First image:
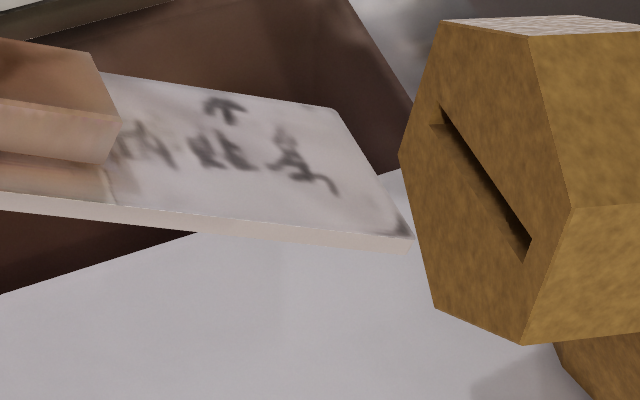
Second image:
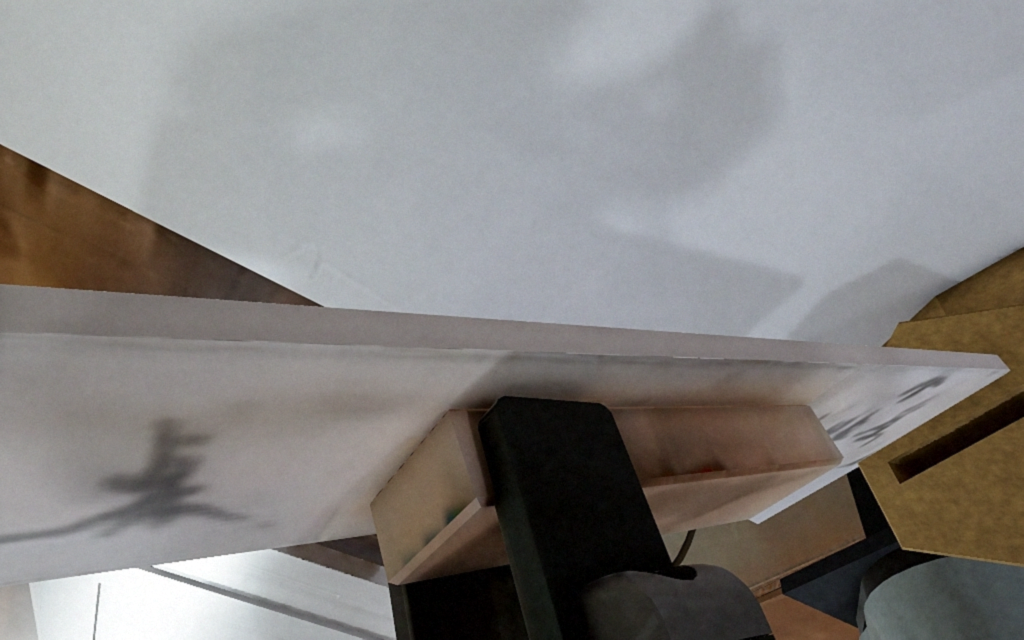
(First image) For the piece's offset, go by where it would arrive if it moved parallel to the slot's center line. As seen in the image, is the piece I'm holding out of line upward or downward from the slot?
upward
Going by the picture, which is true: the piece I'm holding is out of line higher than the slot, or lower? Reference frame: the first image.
higher
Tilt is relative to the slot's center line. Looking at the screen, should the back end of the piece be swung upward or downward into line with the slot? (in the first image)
downward
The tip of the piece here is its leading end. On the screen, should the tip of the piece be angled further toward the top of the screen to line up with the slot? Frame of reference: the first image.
Yes
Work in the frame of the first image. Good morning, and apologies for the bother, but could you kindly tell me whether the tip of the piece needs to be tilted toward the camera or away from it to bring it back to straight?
Toward
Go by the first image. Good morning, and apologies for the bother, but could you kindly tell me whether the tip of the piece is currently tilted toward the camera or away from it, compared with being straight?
Away
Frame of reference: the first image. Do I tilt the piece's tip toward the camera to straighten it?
Yes.
